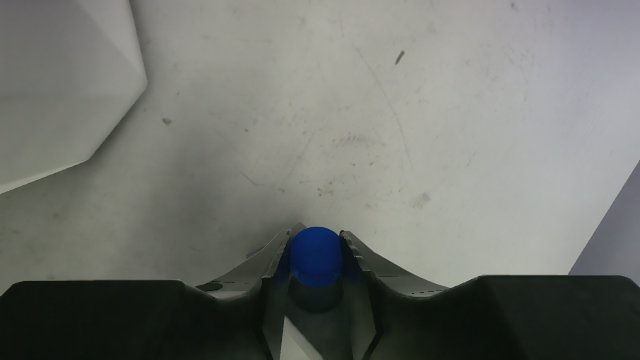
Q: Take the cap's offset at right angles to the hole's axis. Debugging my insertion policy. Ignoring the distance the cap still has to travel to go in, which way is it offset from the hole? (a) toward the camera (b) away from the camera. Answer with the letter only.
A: b
